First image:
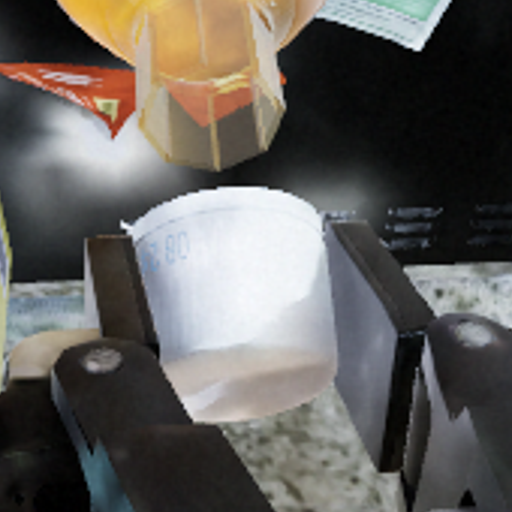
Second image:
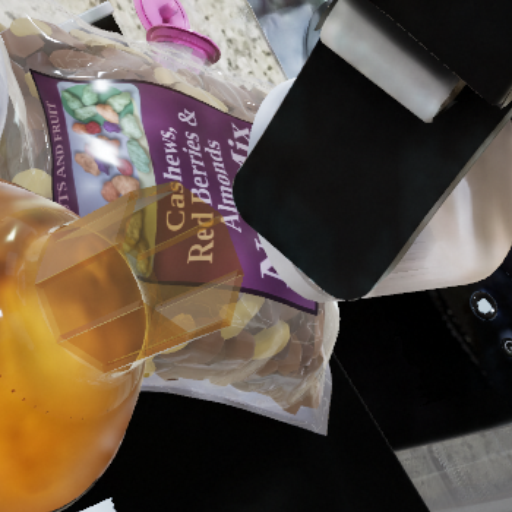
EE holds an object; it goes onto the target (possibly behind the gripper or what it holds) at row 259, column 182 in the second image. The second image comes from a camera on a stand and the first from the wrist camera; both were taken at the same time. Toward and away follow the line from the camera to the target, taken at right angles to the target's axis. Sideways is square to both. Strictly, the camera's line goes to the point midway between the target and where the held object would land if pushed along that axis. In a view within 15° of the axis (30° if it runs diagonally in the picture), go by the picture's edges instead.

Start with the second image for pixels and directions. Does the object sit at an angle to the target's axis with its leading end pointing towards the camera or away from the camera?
towards

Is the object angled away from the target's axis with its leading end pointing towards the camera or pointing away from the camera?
towards

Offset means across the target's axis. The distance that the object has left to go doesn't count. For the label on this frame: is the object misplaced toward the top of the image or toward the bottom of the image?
Top

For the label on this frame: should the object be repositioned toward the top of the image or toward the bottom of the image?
Bottom

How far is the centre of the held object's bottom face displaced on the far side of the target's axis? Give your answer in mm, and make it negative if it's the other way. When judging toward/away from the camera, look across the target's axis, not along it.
-0.5

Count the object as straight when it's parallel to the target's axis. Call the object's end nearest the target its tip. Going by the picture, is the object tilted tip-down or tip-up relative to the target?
tip-up

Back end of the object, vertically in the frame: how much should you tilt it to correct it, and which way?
12°, up
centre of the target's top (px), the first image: [211, 119]
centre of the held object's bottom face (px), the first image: [223, 241]
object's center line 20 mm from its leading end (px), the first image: [236, 360]
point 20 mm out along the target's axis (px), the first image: [220, 203]
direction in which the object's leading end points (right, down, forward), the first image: [0.00, -0.86, 0.52]
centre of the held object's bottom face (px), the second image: [314, 191]
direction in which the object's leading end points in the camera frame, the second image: [-0.78, 0.06, 0.62]
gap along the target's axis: 28.8 mm
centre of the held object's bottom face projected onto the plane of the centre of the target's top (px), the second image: [178, 255]
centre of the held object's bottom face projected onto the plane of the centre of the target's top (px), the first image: [209, 115]
